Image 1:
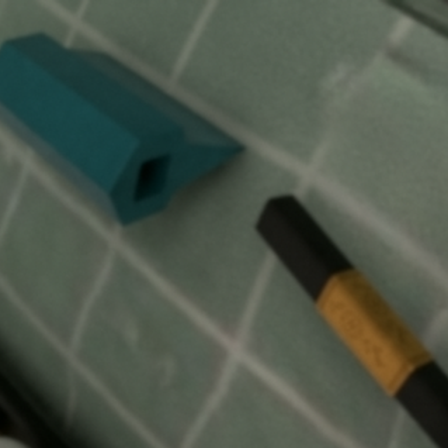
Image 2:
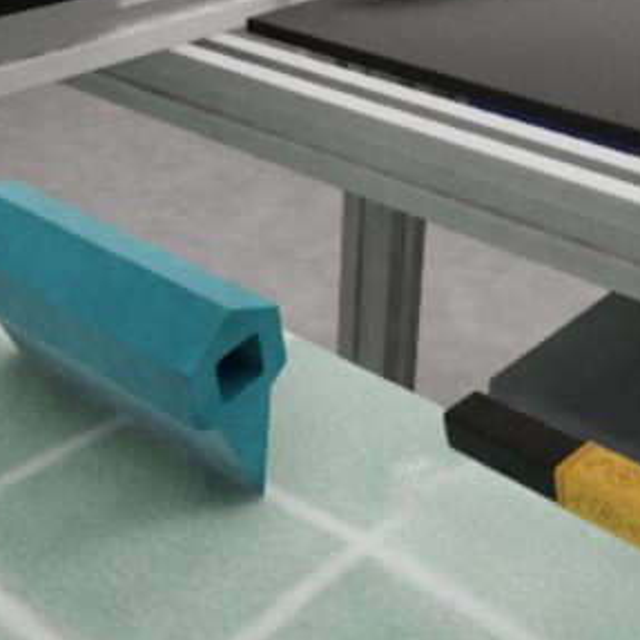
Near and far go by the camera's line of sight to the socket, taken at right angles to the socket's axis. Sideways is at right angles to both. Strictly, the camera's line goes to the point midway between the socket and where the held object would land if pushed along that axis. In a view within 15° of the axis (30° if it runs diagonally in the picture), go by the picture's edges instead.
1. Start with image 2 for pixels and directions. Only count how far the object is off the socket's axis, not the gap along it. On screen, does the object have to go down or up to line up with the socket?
Down

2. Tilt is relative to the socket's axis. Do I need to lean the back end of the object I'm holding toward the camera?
No.

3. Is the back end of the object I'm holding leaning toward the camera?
Yes.

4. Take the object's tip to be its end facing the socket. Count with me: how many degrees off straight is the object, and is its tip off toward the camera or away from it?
12 degrees, away from the camera.

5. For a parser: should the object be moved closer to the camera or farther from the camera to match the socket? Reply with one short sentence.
It should be moved closer to the camera.

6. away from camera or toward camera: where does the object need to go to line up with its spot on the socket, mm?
toward camera, 6 mm
